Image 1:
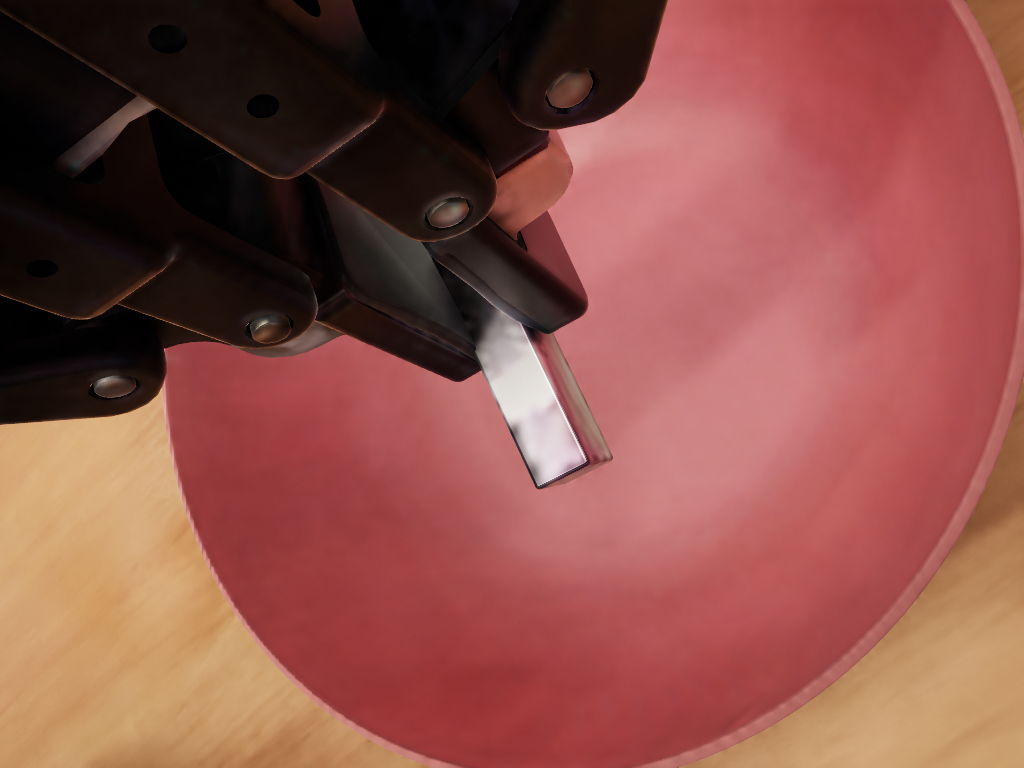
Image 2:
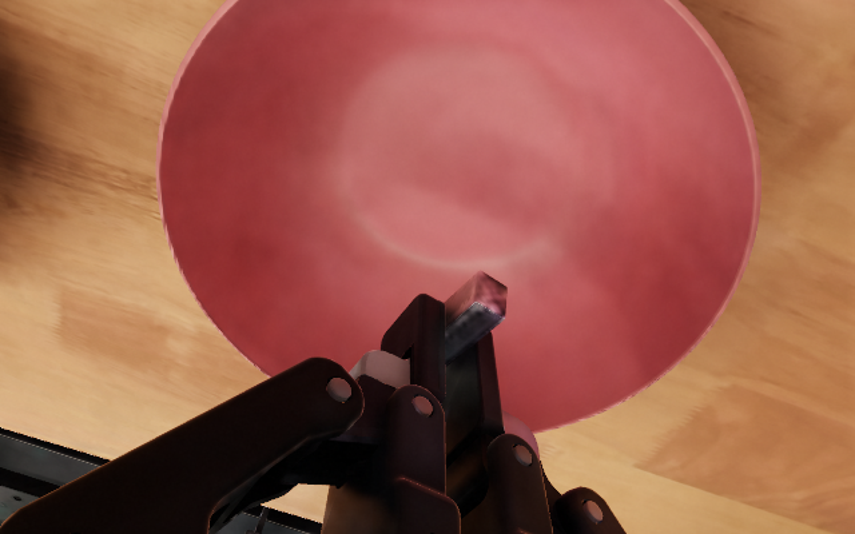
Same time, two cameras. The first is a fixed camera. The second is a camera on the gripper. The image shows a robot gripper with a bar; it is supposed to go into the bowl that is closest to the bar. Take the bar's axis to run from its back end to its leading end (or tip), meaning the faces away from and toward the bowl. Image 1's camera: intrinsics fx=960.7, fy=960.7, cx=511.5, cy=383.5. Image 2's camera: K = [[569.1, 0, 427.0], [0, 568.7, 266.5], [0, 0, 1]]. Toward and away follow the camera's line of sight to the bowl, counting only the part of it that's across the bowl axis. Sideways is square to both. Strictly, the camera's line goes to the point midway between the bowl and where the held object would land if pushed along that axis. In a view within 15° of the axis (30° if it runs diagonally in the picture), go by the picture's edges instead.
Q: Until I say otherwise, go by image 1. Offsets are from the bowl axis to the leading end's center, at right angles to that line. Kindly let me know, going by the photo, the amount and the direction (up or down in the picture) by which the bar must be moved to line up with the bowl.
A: Up, 2.5 mm
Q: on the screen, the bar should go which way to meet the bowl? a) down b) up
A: b
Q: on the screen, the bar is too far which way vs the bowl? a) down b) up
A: a
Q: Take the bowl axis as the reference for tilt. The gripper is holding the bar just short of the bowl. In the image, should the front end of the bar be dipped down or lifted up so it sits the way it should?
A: down
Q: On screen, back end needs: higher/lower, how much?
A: Higher, 5°
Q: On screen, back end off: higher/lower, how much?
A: Lower, 5°
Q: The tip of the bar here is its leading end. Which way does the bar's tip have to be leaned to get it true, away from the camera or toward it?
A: Toward
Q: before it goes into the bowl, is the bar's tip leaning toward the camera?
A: no
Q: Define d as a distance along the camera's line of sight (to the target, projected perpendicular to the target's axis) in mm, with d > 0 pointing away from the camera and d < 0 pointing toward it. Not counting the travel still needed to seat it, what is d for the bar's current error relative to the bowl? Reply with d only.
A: -15.1
